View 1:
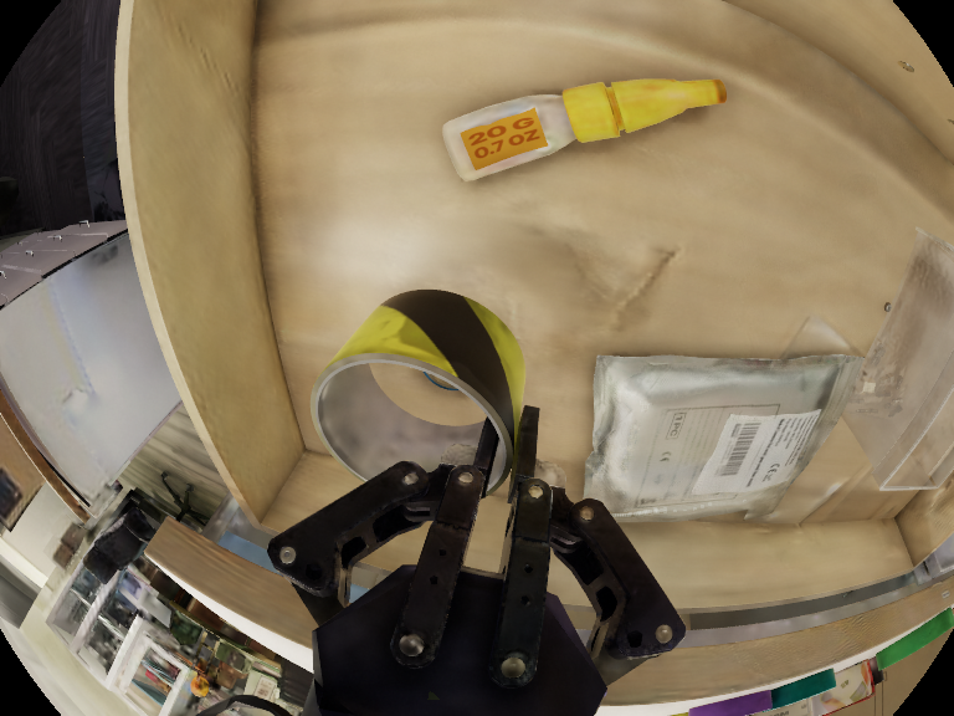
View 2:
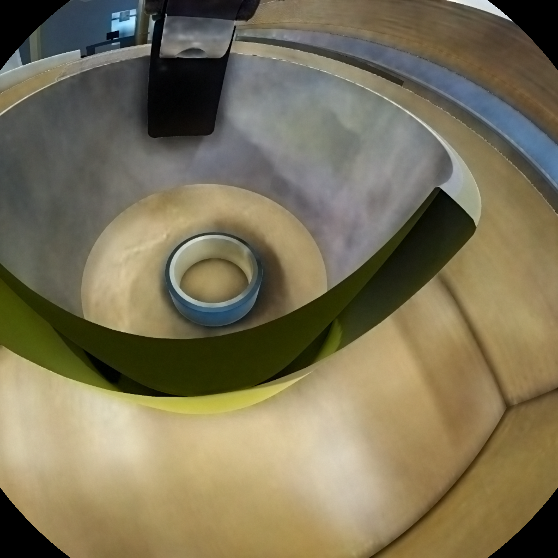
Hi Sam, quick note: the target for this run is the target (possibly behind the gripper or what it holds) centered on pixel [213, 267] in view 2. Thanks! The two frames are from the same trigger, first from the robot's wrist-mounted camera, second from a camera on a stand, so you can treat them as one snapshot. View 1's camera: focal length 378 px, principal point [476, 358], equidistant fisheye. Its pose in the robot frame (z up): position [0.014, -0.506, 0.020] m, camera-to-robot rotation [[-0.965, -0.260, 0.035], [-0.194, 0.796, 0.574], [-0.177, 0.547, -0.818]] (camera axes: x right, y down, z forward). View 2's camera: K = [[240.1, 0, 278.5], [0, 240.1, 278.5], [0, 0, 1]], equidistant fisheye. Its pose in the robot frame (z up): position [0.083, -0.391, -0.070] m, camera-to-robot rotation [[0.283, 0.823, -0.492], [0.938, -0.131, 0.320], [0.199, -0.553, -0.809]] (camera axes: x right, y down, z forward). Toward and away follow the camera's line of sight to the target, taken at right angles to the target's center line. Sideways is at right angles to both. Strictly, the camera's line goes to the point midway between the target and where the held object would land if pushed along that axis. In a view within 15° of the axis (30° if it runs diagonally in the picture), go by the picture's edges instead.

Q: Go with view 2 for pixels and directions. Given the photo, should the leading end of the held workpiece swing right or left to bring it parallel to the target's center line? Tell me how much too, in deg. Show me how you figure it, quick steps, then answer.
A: Leading end at [201, 259]
50 mm back along its center line: [201, 77]
If it were straight, that would be at [199, 77]
The difference has a component of 2.0 px right
At about 5.91 px/mm, that's 2.0 / 5.91 = 0.3 mm
Its back end leans asin(0.3 / 50) = 0° that way
Answer: 0°
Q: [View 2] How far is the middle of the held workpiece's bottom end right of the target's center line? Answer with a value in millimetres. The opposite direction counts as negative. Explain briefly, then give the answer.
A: Leading end at [201, 259], target at [213, 267]
Gap along the axis ≈ 10.6 mm
Pushed straight on, it lands at [203, 278]
Its miss has a component of 10.9 px left
Scale that way ≈ 2.91 px/mm
Offset = 10.9 / 2.91 = 3.7 mm
Answer: -3.7
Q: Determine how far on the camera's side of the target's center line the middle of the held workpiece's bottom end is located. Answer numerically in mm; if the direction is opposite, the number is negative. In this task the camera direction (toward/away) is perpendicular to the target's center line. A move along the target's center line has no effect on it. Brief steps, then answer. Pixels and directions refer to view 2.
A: View 2: leading end at [201, 259], target at [213, 267]
View 1: leading end at [439, 368], target at [450, 365]
Let g be the gap along the axis, d the offset away from view 2's camera, and s the offset to the right in view 2
s ≈ -3.7 mm
In view 2 it looks 2.6 mm out along the axis: 0.59 g + 0.8 d + 0.03 s = 2.6
In view 1 it looks -4.8 mm across the axis (right is positive): 1.0 d + 0.09 s = -4.8
Solving: g = 10.7 mm, d = -4.5 mm
Answer: 4.5
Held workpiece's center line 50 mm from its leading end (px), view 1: [406, 439]
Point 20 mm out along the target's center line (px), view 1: [441, 388]
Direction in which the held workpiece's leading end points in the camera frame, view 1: [0.18, -0.55, 0.81]
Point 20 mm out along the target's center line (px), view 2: [212, 225]
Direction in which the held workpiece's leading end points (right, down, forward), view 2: [-0.21, 0.55, 0.81]
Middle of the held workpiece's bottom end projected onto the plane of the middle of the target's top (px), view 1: [444, 357]
